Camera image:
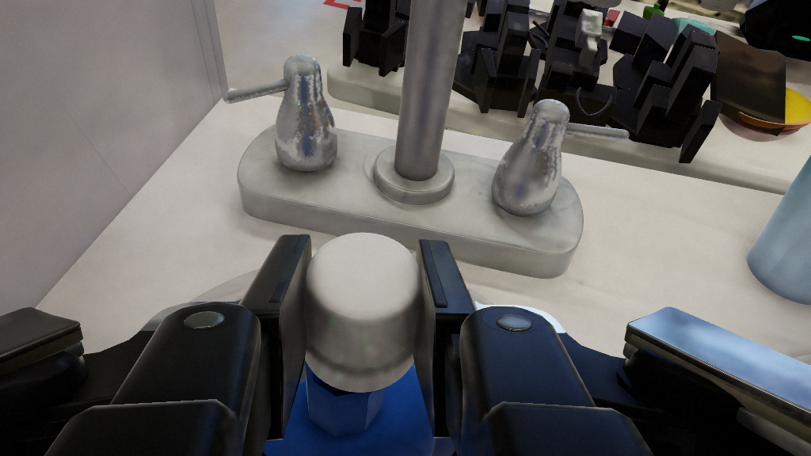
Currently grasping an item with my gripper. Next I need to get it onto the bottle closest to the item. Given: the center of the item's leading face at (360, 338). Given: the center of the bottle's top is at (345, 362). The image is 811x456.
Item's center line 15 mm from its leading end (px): (363, 297)
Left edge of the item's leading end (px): (301, 336)
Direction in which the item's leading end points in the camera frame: [-0.10, 0.69, 0.72]
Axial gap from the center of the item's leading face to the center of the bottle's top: 14.2 mm
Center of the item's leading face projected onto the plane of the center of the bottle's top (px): (358, 370)

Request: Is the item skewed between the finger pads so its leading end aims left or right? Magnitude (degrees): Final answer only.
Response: 1 degree left

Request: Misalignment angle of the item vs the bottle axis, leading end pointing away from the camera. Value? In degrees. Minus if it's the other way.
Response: 1

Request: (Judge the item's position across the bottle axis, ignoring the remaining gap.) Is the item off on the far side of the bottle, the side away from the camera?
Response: No

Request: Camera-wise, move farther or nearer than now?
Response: Farther
